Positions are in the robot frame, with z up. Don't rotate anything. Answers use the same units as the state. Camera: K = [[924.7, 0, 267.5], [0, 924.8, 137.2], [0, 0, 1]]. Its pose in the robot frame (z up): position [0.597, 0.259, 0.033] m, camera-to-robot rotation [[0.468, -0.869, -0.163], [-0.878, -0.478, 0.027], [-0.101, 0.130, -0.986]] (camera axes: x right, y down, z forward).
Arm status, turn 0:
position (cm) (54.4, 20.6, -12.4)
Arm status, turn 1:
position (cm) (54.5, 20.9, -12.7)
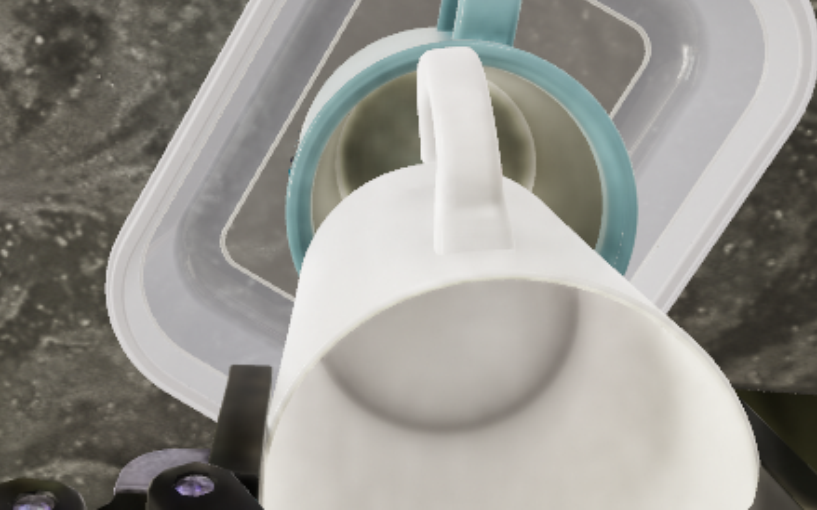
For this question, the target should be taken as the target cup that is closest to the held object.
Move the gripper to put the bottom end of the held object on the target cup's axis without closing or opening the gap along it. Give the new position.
(56.4, 21.4, -12.7)
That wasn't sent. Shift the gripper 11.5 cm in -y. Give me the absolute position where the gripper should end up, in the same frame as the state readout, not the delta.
(54.5, 9.4, -12.7)
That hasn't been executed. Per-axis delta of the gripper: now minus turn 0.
(0.1, 0.3, -0.3)
